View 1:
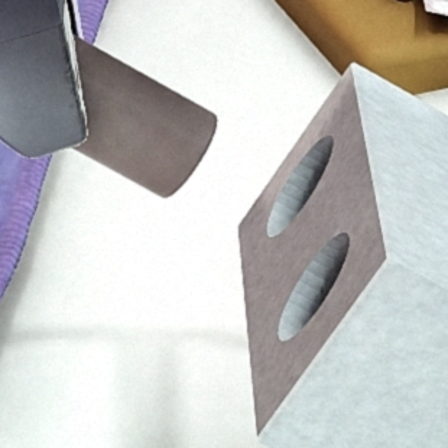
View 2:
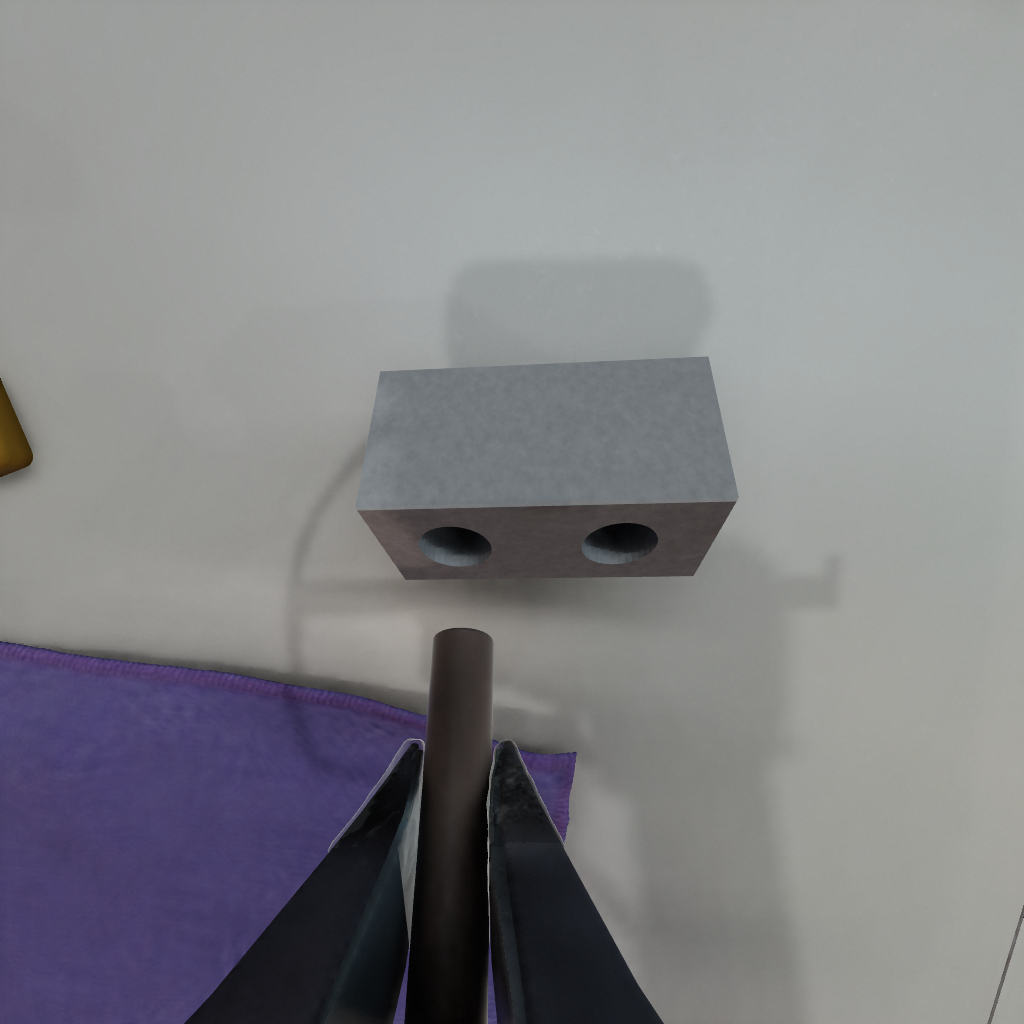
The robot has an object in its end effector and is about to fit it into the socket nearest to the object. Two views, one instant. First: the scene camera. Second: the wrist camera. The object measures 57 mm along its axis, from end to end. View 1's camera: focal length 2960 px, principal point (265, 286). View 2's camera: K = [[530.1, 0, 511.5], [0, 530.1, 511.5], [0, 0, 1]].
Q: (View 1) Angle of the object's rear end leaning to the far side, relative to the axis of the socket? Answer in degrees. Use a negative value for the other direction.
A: -1
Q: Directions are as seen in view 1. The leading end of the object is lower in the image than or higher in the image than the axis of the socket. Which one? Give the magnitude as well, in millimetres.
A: Lower, 4.3 mm
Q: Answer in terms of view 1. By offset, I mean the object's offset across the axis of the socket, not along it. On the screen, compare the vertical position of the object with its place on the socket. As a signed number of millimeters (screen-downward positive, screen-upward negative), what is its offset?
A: +4.3 mm
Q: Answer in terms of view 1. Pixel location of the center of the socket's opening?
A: (299, 186)
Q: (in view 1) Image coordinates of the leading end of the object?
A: (191, 157)
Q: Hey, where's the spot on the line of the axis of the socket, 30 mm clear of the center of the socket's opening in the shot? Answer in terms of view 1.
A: (139, 98)
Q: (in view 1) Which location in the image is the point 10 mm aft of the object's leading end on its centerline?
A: (137, 128)
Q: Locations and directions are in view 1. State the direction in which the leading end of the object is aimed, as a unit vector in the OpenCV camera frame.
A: [0.84, 0.45, 0.32]
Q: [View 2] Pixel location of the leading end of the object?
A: (463, 638)
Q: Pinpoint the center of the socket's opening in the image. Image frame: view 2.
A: (455, 548)
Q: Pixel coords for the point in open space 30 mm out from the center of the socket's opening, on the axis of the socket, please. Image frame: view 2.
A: (444, 697)
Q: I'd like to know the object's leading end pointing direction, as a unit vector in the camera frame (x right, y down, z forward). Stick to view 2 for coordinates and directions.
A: [0.00, -0.87, 0.49]
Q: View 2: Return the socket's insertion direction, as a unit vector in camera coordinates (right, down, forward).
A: [0.02, -0.88, 0.48]
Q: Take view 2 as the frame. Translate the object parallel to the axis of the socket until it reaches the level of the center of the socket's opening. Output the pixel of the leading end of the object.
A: (468, 555)
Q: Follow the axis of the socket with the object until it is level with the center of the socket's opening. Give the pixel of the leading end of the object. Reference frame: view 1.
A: (288, 210)
